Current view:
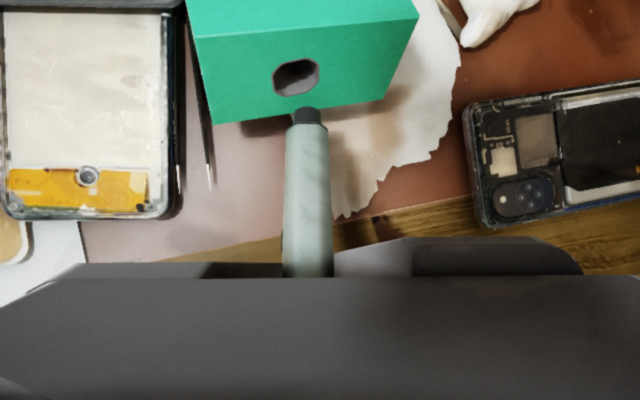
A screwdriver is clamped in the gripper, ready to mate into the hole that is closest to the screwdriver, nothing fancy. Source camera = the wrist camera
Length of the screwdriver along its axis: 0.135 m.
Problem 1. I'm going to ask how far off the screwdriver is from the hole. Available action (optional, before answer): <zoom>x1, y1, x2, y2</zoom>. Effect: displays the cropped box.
<zoom>190, 0, 440, 250</zoom>
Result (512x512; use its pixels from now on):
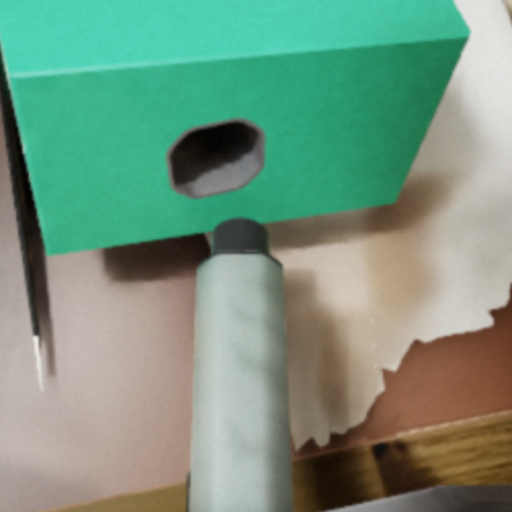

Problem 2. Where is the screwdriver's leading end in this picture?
(240, 234)

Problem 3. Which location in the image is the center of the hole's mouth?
(216, 160)

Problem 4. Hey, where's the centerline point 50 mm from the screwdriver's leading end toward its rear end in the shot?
(241, 459)

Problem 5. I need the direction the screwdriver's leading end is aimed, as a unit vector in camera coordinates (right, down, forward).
[-0.02, -0.87, 0.49]

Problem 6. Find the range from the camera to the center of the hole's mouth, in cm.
15.0 cm

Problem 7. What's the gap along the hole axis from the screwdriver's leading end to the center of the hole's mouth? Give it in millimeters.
12 mm

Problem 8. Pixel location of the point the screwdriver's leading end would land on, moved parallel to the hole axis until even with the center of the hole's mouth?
(224, 189)

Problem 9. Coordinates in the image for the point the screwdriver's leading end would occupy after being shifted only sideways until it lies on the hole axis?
(233, 207)

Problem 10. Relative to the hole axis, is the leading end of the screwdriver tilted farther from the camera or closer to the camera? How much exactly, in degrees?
Farther, 9 degrees

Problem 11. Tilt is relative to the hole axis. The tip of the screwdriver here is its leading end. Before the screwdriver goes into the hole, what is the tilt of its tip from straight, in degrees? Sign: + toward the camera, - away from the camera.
-9°

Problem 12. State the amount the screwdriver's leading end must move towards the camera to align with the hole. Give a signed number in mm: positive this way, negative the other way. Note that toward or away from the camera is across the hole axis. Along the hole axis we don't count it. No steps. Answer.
9

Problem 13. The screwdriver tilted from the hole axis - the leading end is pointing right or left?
Right

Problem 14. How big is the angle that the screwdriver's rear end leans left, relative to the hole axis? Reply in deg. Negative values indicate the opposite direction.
14
